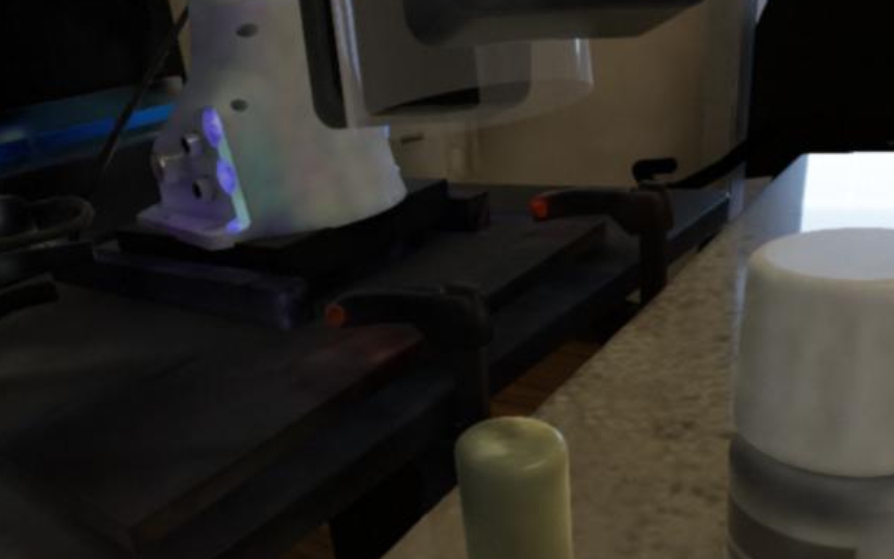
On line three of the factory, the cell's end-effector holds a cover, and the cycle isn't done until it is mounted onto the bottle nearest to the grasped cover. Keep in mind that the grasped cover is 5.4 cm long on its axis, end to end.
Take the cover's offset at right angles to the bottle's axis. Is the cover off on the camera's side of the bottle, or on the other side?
the camera's side

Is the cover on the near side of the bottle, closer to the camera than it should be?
Yes

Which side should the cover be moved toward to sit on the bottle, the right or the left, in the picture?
right

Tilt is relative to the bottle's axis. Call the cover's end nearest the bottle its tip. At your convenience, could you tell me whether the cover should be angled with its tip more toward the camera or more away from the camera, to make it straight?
Away

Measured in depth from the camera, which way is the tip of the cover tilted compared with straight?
Toward the camera

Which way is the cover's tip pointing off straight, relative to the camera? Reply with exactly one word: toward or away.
toward
